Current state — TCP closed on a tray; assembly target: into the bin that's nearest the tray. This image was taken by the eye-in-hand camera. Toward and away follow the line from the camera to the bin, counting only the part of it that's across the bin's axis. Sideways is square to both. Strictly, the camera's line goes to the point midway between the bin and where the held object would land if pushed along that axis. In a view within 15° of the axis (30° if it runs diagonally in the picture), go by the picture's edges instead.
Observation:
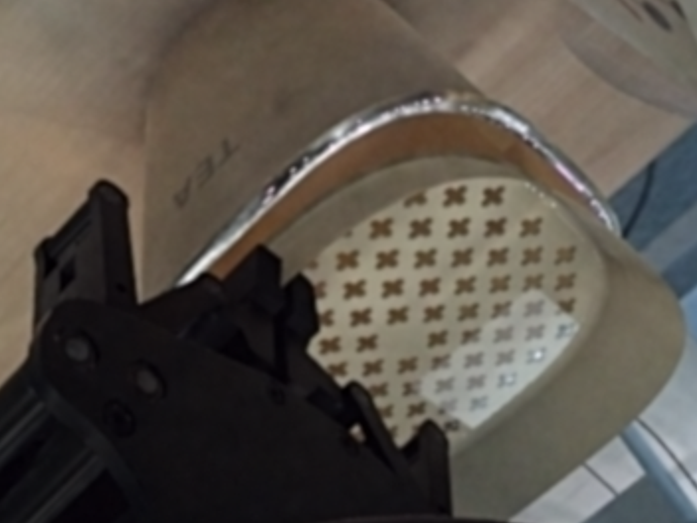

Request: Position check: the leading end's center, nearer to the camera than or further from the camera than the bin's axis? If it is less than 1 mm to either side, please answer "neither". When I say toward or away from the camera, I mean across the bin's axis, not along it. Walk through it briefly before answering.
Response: Leading end at [400, 337], bin at [398, 322]
Gap along the axis ≈ 9.5 mm
Pushed straight in, it lands at [389, 313]
Its miss has a component of 13.1 px nearer to the camera
Scale that way ≈ 2.03 px/mm
Offset = 13.1 / 2.03 = 6.5 mm
=> nearer
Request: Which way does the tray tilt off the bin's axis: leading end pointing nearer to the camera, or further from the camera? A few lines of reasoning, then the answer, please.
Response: Leading end at [400, 337]
20 mm back along its center line: [425, 394]
If it were straight, that would be at [428, 395]
The difference has a component of 2.0 px nearer to the camera
At about 2.06 px/mm, that's 2.0 / 2.06 = 1.0 mm
Its rear end leans asin(1.0 / 20) = 3° that way, so its leading end points further from the camera
=> further
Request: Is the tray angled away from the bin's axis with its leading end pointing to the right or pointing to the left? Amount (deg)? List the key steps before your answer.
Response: Leading end at [400, 337]
20 mm back along its center line: [425, 394]
If it were straight, that would be at [428, 395]
The difference has a component of 3.2 px to the left
At about 3.7 px/mm, that's 3.2 / 3.7 = 0.9 mm
Its rear end leans asin(0.9 / 20) = 3° that way, so its leading end points to the right
=> right, 3°
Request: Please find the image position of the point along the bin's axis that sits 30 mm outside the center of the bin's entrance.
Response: [439, 406]
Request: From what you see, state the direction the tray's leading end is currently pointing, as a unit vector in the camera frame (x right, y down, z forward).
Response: [-0.24, -0.47, 0.85]
